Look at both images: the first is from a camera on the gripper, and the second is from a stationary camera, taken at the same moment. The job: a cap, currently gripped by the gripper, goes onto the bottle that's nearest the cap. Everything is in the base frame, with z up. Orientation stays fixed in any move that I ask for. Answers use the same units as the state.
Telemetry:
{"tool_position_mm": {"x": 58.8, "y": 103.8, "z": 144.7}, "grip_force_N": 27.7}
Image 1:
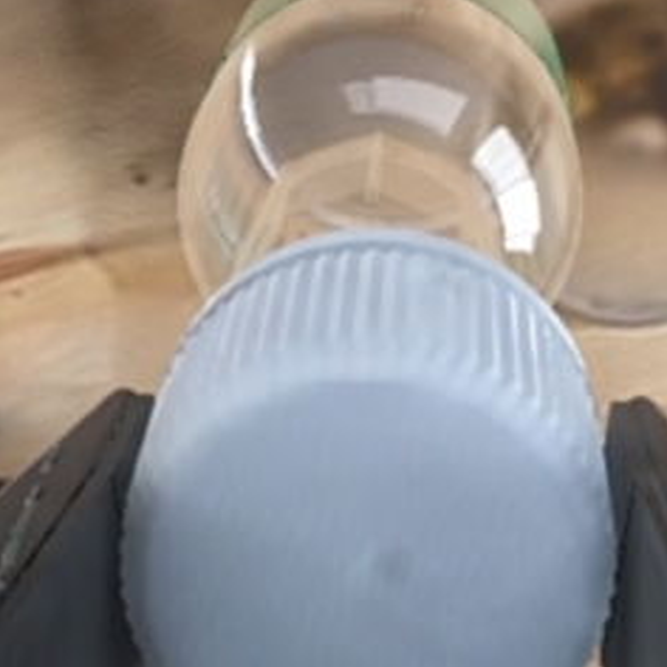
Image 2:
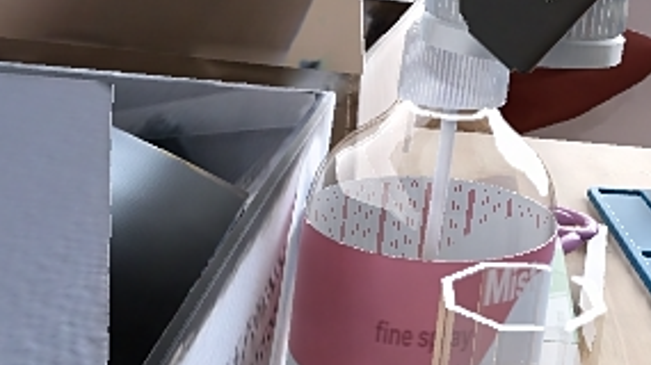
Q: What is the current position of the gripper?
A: {"x": 58.8, "y": 103.8, "z": 144.7}
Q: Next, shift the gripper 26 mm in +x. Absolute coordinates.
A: {"x": 84.8, "y": 103.8, "z": 144.7}
